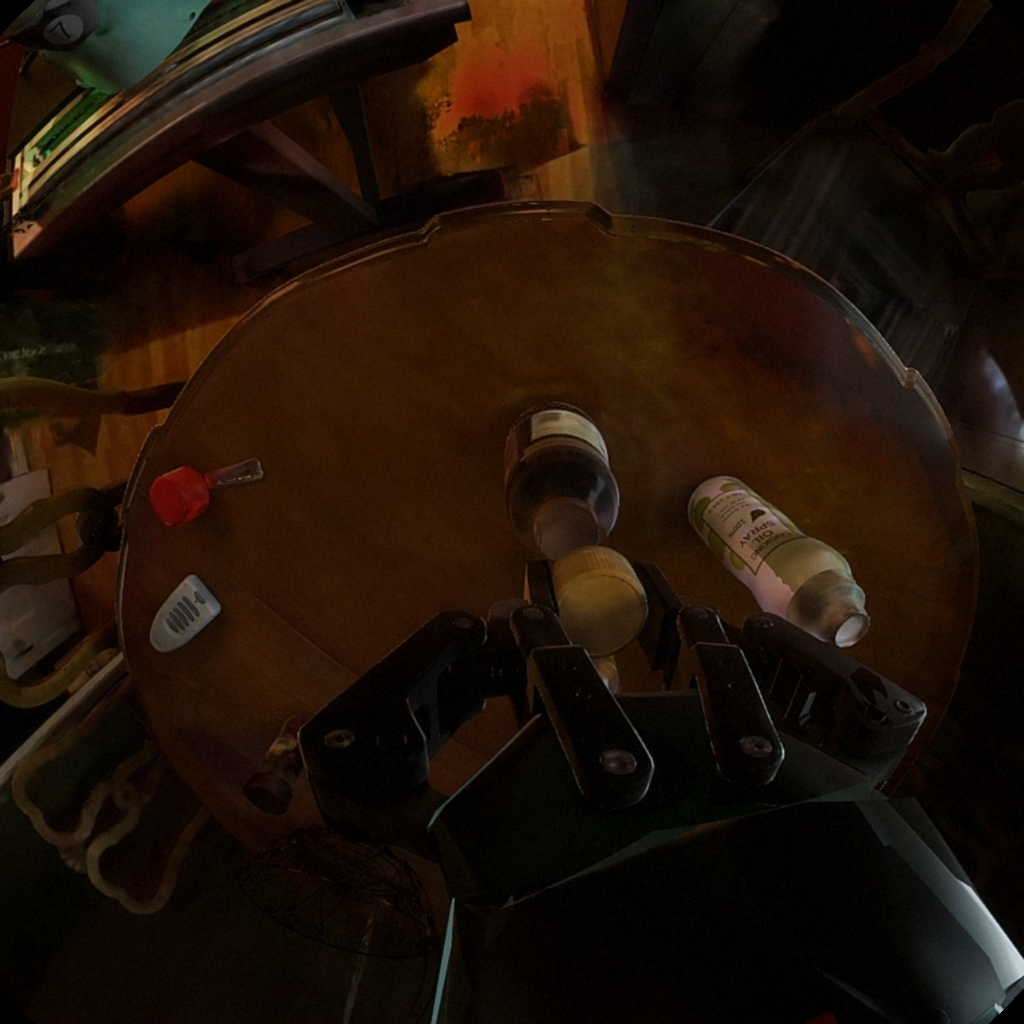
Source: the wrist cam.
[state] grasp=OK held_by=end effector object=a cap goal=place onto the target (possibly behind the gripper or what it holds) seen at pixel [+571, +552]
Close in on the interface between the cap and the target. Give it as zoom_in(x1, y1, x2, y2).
zoom_in(500, 450, 710, 660)
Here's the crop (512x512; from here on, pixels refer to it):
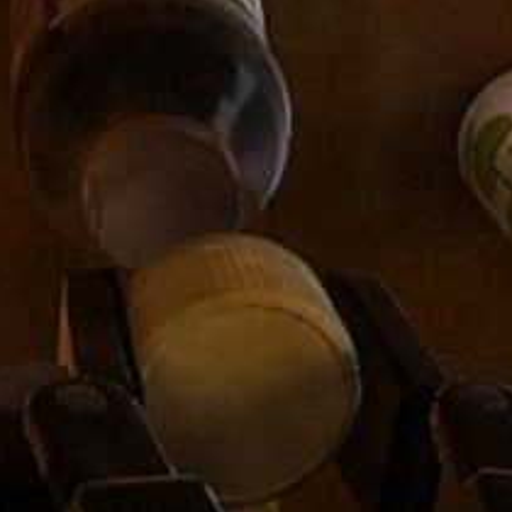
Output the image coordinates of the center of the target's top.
(175,249)
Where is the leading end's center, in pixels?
(219,343)
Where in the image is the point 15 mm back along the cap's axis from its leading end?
(236,391)
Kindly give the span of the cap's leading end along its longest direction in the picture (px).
230
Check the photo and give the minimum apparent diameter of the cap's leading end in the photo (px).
205
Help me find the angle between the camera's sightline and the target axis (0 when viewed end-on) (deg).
24
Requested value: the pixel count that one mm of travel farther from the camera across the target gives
6.1
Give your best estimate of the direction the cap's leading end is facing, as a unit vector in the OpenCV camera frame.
[0.00, -0.27, 0.96]
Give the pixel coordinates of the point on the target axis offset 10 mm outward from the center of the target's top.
(180,277)
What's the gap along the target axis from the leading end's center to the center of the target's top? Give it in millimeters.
12.3 mm
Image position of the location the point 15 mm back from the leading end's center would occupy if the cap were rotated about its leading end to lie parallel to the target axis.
(230,396)
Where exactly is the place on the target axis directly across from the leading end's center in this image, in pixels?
(181,284)
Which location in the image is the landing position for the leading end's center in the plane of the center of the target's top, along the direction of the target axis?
(211,305)
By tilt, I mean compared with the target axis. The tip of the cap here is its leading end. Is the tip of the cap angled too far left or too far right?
Too far left
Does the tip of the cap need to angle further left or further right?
Further right
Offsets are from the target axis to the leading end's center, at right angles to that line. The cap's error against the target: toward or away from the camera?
Away
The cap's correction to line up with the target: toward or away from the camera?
Toward
